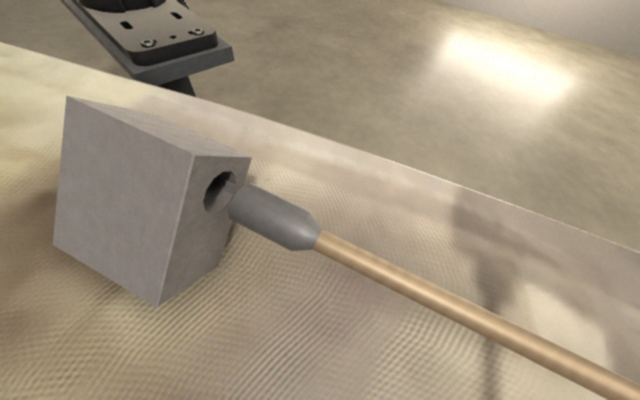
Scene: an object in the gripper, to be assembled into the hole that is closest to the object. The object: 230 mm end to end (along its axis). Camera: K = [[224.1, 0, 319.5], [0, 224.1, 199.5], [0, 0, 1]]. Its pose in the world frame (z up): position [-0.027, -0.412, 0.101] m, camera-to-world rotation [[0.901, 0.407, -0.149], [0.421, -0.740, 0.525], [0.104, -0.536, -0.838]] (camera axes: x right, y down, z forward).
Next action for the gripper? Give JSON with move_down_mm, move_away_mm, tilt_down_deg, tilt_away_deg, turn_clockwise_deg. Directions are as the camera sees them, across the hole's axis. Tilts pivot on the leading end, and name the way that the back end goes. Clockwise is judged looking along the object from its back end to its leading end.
{"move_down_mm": 0.2, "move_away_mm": -0.1, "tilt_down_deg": -1, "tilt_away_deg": 0, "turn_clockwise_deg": 0}
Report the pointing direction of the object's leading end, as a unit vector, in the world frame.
[-1.00, 0.01, 0.00]
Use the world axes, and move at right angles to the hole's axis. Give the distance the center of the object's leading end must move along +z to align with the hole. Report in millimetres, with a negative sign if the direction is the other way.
0
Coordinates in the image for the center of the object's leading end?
(242, 202)
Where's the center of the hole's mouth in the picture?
(221, 192)
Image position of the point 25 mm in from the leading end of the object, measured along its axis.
(309, 235)
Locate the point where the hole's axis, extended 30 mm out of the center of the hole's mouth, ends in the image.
(300, 230)
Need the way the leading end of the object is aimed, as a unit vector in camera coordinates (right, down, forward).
[-0.89, -0.42, 0.16]
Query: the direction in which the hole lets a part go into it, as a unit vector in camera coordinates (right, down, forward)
[-0.90, -0.41, 0.15]
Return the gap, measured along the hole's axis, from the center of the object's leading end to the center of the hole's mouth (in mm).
8 mm
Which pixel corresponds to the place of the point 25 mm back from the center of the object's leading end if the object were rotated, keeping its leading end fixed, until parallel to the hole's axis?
(310, 234)
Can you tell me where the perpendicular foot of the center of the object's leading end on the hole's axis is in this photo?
(242, 202)
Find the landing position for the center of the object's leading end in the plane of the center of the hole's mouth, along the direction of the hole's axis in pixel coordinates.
(221, 192)
